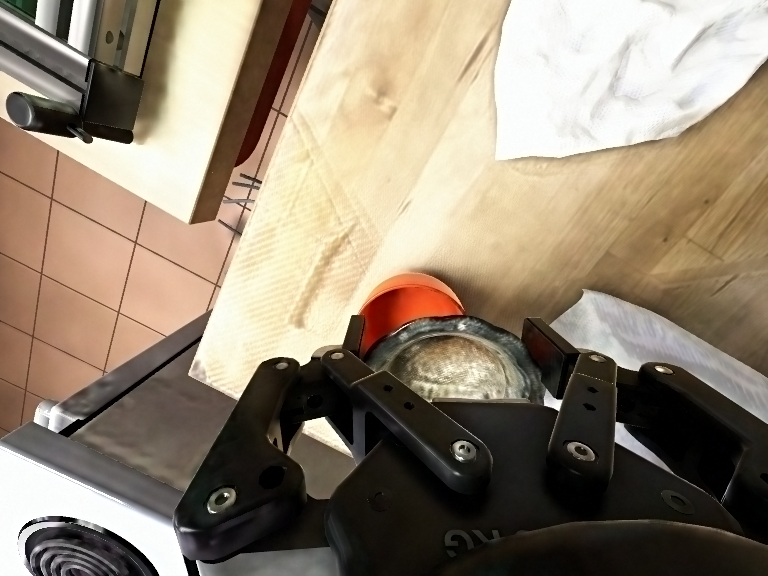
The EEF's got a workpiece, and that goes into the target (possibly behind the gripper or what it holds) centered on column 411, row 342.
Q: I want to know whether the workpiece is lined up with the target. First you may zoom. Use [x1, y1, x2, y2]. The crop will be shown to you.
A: [280, 190, 620, 530]
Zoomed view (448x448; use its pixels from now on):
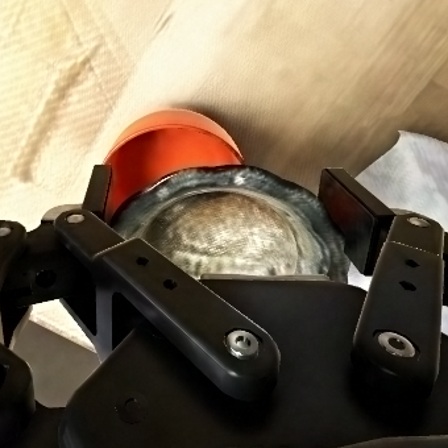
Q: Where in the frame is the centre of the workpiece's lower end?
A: (213, 237)
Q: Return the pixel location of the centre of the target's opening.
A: (172, 200)
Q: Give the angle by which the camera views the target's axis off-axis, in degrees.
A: 28.6
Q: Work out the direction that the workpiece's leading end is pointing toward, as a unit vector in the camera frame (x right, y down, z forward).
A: [0.09, -0.32, 0.94]
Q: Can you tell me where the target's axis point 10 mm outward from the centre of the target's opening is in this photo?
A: (172, 211)
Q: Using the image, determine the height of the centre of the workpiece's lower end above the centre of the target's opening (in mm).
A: 16.5
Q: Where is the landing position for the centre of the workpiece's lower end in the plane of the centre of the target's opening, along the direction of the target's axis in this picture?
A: (210, 216)
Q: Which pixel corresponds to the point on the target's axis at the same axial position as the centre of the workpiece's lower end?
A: (172, 219)
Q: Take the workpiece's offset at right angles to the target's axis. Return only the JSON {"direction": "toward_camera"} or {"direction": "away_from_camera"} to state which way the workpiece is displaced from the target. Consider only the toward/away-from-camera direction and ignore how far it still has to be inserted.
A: {"direction": "away_from_camera"}
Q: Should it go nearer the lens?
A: Yes
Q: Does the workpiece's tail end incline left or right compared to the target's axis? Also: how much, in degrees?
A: 0.4° right
